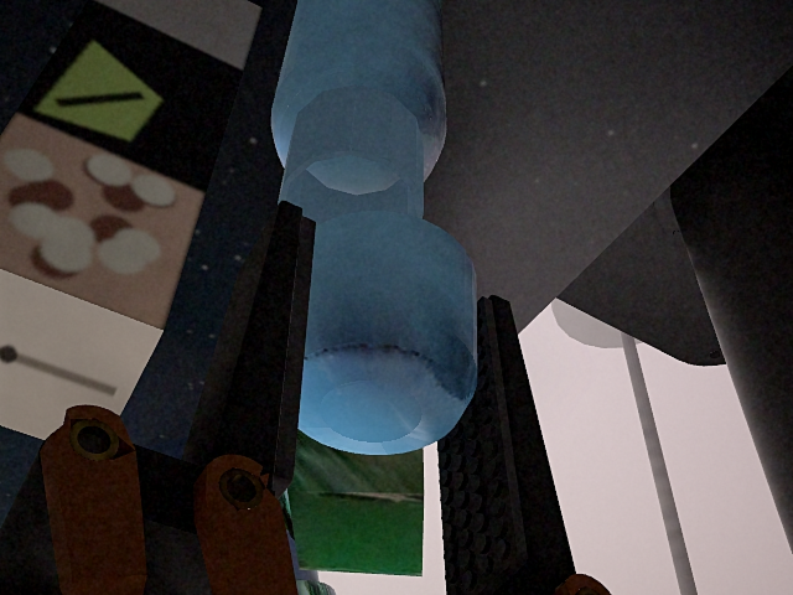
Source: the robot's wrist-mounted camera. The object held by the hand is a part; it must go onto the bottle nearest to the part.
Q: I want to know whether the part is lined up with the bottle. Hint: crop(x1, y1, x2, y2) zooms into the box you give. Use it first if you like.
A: crop(140, 80, 550, 490)
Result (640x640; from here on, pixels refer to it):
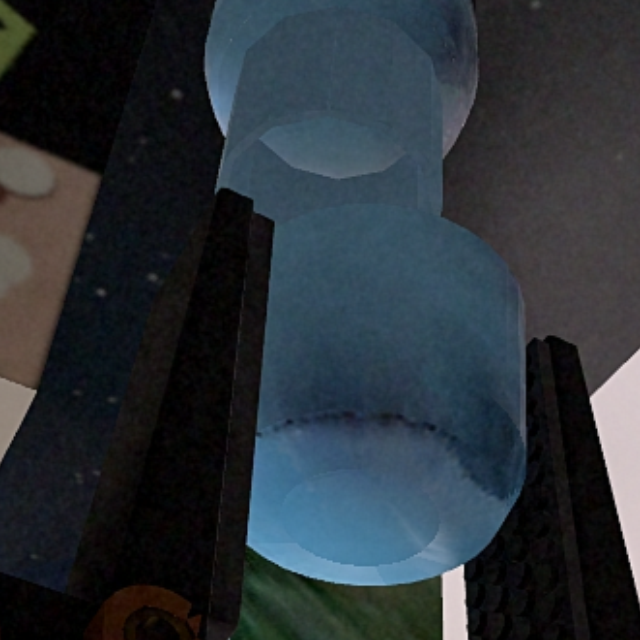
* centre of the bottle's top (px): (328, 207)
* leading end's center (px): (375, 317)
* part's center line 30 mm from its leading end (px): (361, 502)
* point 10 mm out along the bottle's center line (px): (323, 249)
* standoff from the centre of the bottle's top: 26.5 mm
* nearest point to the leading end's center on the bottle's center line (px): (316, 326)
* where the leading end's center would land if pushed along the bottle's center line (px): (382, 198)
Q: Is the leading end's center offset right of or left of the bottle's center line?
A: right
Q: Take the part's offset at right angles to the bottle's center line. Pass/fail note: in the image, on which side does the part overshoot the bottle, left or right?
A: Right
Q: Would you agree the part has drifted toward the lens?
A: Yes
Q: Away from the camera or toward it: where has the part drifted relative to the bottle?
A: Toward it
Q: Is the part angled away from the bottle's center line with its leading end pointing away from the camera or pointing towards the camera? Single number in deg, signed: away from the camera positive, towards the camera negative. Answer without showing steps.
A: -5
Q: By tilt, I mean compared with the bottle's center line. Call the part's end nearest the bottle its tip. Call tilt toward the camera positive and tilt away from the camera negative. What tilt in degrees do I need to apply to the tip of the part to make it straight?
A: -5°
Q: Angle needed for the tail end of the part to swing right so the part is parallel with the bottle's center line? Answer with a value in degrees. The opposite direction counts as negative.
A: 1
